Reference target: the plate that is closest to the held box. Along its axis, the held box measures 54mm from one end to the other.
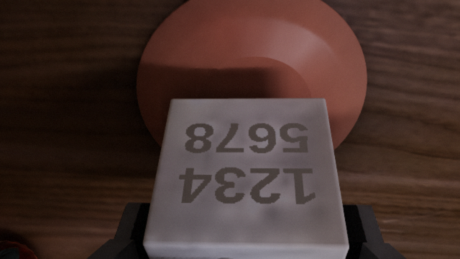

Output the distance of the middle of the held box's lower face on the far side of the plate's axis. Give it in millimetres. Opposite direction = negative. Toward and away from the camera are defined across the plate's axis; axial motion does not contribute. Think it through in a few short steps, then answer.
Leading end at (248, 145), plate at (252, 111)
Gap along the axis ≈ 18.3 mm
Pushed straight on, it lands at (246, 119)
Its miss has a component of 7.3 px further from the camera
Scale that way ≈ 1.98 px/mm
Offset = 7.3 / 1.98 = 3.7 mm
Answer: 3.7
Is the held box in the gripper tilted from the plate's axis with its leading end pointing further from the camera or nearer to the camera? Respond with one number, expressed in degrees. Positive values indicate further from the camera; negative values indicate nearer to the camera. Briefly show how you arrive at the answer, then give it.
If it were straight, the held box would be seen about 38° from end-on
It's seen about 51° from end-on
Its tail end leans 51 - 38 = 13° further from the camera, so its leading end points nearer to the camera
Answer: -13
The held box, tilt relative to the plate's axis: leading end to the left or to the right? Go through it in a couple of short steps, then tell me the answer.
Leading end at (248, 145)
30 mm back along its center line: (247, 215)
If it were straight, that would be at (252, 203)
The difference has a component of 6.1 px to the left
At about 3.02 px/mm, that's 6.1 / 3.02 = 2.0 mm
Its tail end leans asin(2.0 / 30) = 4° that way, so its leading end points to the right
Answer: Right
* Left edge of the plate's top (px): (184, 116)
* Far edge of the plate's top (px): (256, 163)
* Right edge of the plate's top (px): (321, 105)
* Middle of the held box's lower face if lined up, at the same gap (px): (254, 137)
